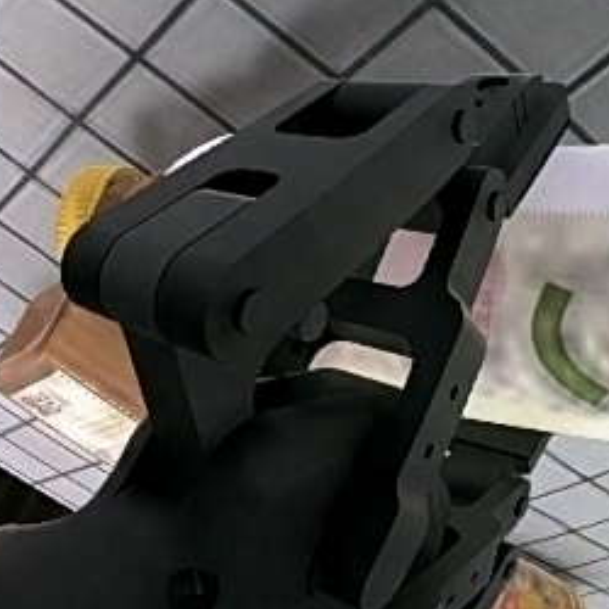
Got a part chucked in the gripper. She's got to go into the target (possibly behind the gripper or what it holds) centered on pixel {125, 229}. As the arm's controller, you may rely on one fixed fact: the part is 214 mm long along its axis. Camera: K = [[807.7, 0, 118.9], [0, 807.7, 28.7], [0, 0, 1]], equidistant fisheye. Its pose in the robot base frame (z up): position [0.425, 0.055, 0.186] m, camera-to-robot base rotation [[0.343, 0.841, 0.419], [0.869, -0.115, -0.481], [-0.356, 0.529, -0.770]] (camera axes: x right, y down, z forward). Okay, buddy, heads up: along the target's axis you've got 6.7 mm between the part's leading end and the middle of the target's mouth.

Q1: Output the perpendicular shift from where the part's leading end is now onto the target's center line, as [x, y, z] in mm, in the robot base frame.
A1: [6.8, -0.4, -9.0]

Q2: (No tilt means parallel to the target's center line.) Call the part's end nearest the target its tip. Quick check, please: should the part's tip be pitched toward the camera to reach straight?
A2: Yes

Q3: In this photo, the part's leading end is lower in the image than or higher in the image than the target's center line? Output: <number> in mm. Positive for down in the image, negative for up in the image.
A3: +1.8

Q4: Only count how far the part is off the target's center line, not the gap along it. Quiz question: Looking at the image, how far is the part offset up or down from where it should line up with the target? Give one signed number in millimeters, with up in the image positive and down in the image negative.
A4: -1.8 mm

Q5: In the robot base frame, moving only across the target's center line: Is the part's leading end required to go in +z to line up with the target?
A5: no

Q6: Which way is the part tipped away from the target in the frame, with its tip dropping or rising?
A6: rising

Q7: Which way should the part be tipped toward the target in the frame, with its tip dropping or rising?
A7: dropping

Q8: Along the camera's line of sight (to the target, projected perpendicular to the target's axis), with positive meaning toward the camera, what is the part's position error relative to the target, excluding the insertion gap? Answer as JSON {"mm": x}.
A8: {"mm": 11.1}

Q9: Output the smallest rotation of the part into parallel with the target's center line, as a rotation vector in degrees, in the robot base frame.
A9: [-15, 1, -9]

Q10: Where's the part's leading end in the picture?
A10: (128, 236)

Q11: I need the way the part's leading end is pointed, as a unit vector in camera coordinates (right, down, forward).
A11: [-0.71, 0.06, 0.70]

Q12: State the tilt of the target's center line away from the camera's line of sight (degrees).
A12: 63°

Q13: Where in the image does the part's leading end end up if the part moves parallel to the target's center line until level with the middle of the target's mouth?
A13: (108, 234)

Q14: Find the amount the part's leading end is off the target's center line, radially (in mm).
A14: 11.3 mm
